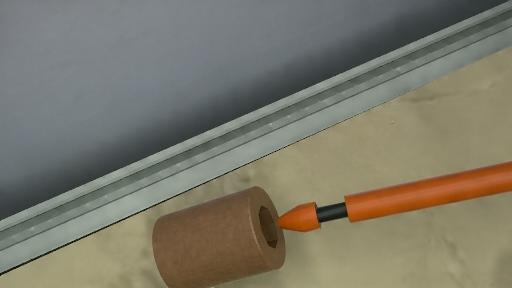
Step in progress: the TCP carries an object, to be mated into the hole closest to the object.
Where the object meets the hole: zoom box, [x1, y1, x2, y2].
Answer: [220, 128, 380, 288]
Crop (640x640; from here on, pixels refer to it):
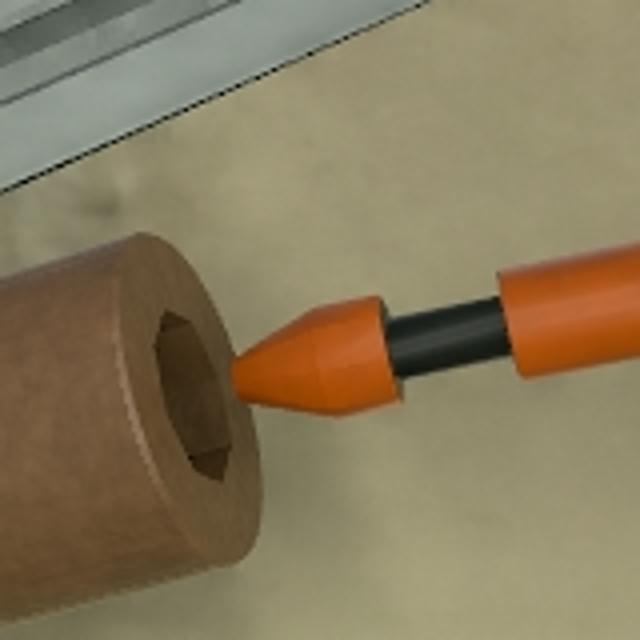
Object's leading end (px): (234, 381)
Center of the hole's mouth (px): (193, 395)
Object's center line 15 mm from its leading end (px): (404, 347)
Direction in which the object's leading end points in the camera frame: [-0.96, 0.22, 0.18]
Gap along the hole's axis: 0.0039 m
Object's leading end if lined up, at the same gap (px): (234, 383)
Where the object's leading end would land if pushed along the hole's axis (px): (194, 393)
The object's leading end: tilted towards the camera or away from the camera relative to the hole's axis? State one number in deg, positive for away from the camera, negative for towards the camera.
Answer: -8.4
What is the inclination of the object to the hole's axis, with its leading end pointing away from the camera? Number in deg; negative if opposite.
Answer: -8.4
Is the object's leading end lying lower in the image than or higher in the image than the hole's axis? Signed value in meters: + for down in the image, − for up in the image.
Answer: -0.0002
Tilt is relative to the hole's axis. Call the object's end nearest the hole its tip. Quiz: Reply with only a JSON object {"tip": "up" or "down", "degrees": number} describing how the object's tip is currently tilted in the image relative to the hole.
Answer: {"tip": "up", "degrees": 4.8}
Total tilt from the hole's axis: 9.7 deg
